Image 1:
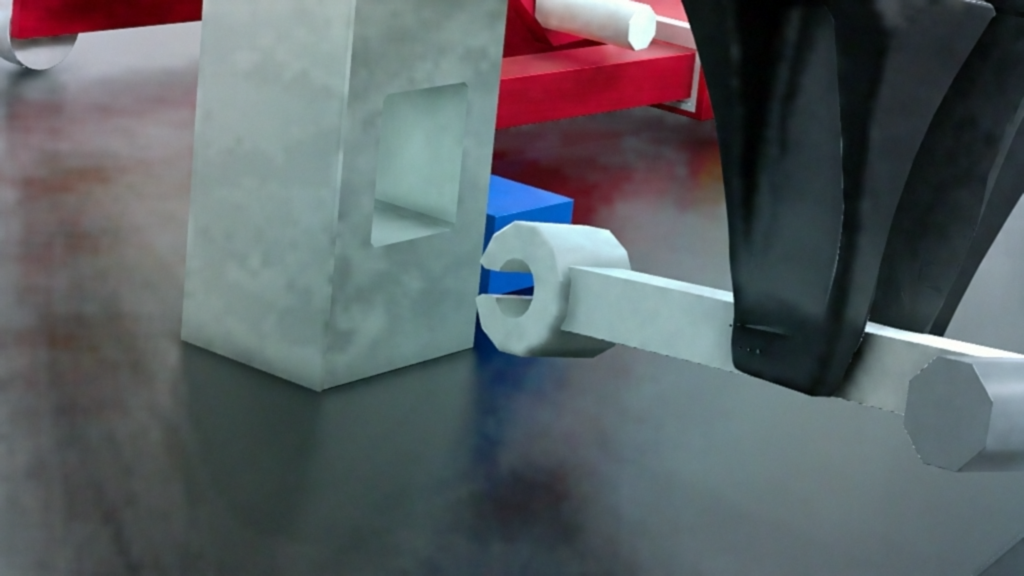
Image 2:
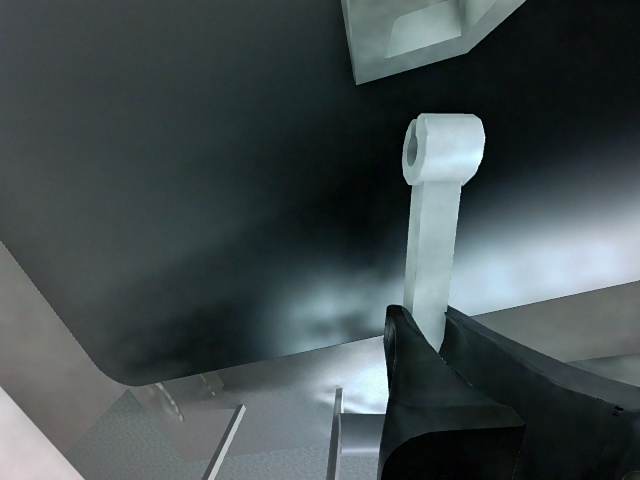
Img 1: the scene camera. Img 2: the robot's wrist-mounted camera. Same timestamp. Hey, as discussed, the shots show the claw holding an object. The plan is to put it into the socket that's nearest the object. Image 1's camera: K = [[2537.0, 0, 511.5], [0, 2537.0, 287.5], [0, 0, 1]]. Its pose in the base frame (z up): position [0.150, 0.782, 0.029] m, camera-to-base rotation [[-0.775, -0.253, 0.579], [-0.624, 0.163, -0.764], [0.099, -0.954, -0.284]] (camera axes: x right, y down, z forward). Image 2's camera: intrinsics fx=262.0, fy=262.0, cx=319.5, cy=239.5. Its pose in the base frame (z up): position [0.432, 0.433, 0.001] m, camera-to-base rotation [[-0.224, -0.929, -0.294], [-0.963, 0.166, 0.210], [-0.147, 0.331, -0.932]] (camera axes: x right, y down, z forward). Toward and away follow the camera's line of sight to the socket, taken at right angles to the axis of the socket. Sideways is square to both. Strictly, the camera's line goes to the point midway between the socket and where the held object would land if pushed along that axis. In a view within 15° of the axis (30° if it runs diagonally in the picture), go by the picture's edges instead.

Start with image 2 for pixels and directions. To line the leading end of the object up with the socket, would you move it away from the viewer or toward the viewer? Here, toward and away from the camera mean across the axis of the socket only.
toward
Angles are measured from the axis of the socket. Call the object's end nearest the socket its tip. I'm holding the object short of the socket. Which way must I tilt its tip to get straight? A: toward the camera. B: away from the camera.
A
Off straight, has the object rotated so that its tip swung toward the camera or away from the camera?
Away from the camera
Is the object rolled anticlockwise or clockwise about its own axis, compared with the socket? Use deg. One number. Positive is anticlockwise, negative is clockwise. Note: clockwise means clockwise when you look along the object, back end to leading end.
-9
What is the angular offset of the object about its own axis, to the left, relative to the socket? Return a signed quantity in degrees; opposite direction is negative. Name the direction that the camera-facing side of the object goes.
-9
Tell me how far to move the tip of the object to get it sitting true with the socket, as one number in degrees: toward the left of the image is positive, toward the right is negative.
10°
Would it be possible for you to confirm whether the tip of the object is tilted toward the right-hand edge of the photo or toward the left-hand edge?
It is tilted toward the right-hand edge.
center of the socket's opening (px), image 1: [420, 163]
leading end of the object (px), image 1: [514, 281]
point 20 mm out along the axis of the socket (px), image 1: [498, 187]
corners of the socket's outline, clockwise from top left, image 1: [383, 94], [469, 81], [454, 229], [370, 248]
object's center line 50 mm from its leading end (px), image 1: [689, 321]
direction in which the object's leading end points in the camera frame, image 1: [-0.63, -0.15, 0.76]
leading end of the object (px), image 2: [441, 116]
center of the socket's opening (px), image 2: [436, 27]
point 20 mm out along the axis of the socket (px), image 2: [442, 105]
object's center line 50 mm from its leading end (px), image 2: [429, 249]
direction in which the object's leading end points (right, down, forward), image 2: [0.01, -0.98, -0.20]
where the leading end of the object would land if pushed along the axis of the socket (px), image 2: [436, 46]
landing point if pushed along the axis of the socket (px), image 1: [427, 252]
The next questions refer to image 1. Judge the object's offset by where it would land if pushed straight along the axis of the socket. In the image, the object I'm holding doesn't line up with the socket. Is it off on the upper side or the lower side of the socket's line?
lower
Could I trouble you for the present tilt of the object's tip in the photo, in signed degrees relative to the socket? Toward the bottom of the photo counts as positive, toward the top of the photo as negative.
+3°
